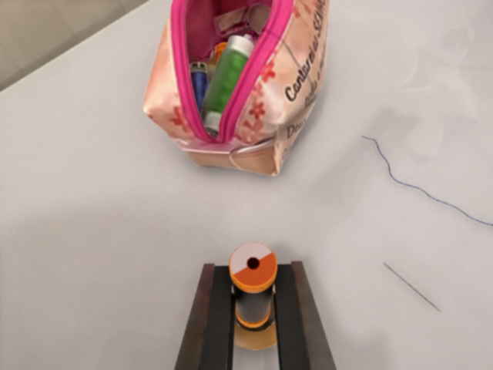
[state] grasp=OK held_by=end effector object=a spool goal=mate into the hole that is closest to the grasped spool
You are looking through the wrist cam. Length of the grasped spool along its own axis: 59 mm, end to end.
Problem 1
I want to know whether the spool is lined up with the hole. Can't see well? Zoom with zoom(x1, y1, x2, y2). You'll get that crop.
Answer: zoom(190, 220, 340, 370)
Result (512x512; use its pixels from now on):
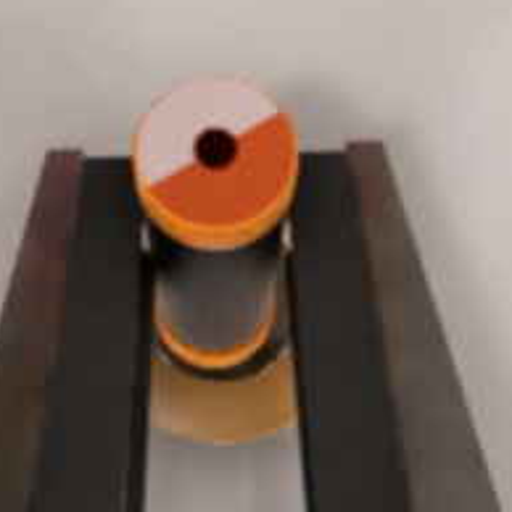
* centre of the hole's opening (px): [218, 279]
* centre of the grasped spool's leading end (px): [214, 306]
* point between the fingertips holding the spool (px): [217, 225]
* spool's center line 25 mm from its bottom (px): [214, 251]
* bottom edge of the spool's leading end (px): [214, 368]
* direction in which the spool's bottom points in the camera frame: [0.01, 0.60, 0.80]

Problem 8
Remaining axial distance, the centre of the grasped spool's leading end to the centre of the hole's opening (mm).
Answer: Hard to tell from nearly end-on: about 0 to 14 mm. A look from the side would help.
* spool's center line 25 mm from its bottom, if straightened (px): [213, 295]

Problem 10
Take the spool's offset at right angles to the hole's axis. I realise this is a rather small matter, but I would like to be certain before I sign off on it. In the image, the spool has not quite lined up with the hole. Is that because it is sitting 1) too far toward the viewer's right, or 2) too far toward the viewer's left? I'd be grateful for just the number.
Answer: 2

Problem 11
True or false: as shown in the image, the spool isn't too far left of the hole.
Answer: False

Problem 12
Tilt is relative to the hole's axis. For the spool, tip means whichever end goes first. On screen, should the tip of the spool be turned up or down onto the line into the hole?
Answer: up

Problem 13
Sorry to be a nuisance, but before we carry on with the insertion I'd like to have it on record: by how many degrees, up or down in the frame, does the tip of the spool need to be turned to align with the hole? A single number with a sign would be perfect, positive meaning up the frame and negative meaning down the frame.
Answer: +12°

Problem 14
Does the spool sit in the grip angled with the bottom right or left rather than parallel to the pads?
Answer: left

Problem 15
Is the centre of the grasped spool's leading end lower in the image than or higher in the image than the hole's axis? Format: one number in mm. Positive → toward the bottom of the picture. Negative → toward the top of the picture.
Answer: 4.0

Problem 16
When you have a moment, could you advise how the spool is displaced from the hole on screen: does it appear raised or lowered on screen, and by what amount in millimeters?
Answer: Lowered, 4.0 mm
